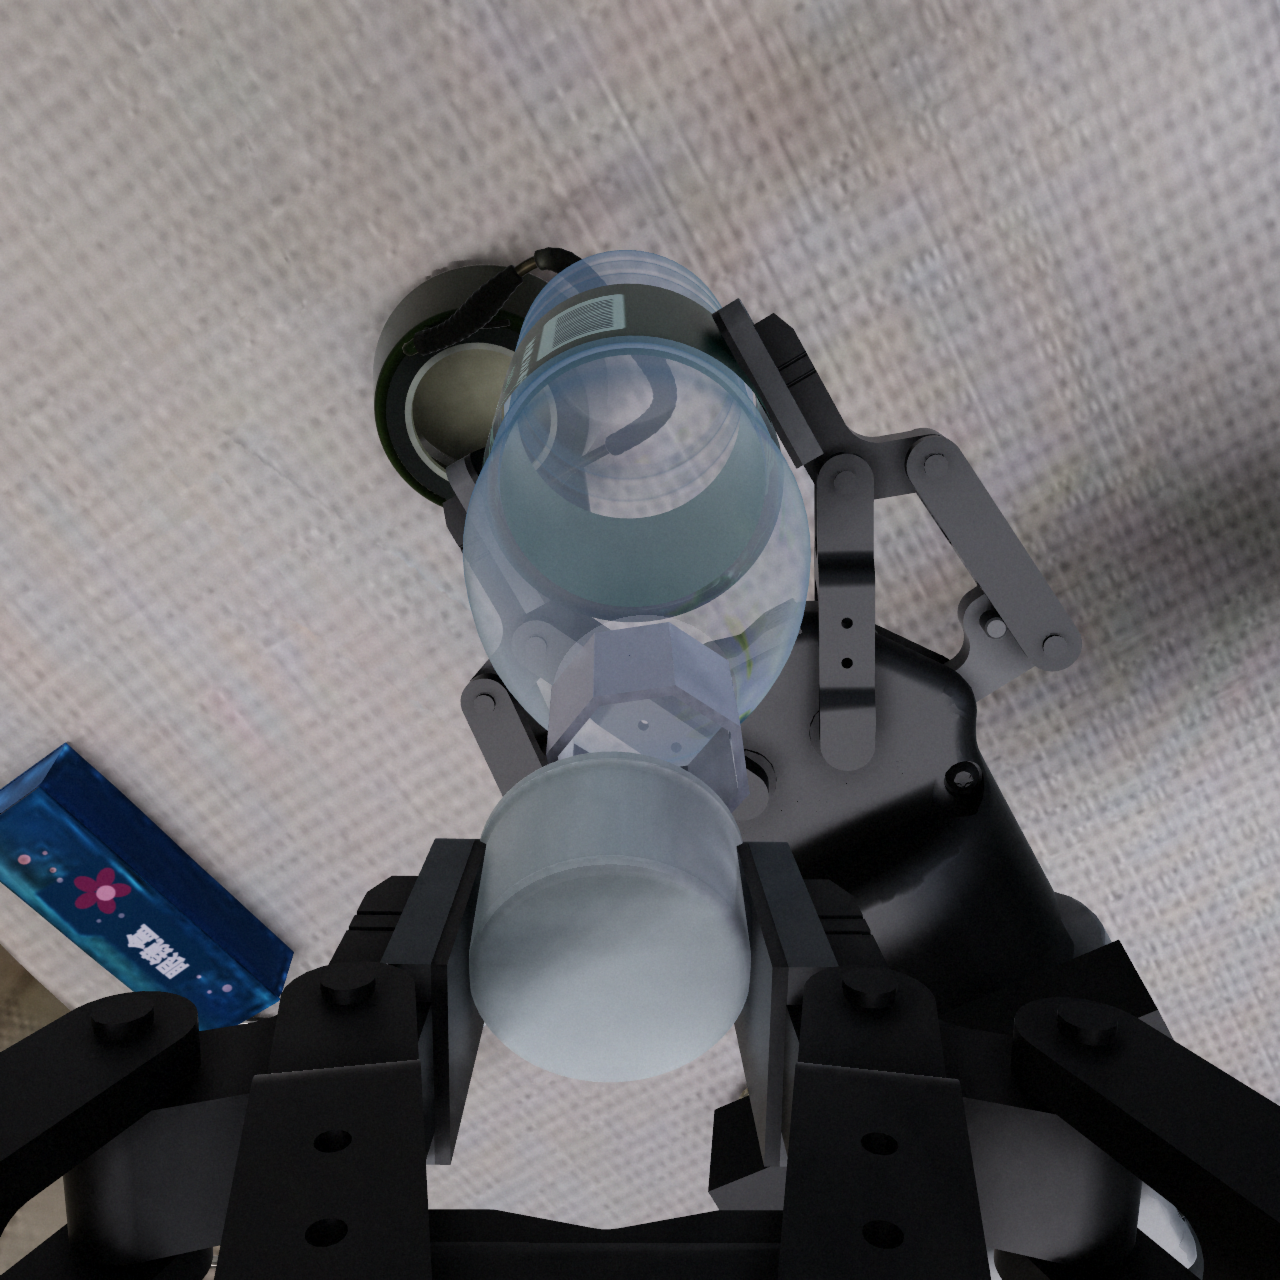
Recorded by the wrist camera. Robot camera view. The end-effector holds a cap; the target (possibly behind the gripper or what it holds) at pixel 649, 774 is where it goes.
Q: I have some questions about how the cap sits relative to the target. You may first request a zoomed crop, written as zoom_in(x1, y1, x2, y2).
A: zoom_in(310, 500, 880, 1070)
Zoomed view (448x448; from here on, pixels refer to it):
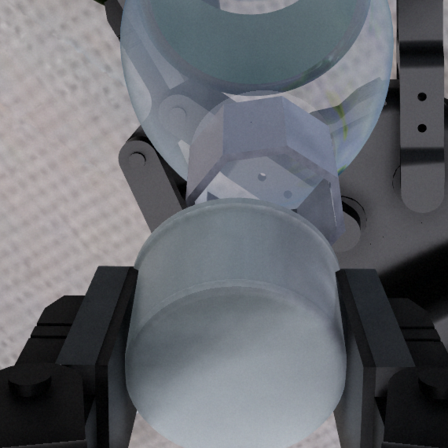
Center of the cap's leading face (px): [236, 287]
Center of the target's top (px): [266, 215]
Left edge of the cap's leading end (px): [131, 289]
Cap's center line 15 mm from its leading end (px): [236, 347]
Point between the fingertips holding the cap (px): [236, 339]
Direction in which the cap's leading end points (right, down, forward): [-0.01, -0.43, 0.90]
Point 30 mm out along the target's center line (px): [272, 339]
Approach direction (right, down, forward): [-0.02, -0.47, 0.88]
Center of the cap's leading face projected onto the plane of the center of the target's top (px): [236, 259]

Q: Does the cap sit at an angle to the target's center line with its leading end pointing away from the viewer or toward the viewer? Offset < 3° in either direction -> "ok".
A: ok

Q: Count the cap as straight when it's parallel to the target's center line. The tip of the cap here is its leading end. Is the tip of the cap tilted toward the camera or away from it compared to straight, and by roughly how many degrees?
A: Away from the camera, 2°

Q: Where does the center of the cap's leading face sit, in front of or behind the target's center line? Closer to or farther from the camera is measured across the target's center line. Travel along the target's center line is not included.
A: Behind

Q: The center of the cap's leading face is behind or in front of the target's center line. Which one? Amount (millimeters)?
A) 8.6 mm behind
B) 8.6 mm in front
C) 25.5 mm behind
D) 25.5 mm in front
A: A
